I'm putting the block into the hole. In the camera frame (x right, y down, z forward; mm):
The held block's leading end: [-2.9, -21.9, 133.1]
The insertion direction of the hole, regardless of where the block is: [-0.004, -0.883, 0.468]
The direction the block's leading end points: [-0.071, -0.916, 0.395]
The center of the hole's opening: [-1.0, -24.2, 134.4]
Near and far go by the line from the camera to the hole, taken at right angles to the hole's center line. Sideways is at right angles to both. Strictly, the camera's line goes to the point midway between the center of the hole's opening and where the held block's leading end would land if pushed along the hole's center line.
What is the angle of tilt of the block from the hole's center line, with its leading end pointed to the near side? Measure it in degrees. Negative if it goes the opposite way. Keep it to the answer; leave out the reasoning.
5
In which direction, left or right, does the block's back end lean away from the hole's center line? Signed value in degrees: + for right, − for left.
4
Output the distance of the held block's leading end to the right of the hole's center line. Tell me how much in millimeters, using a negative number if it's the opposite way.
-1.9
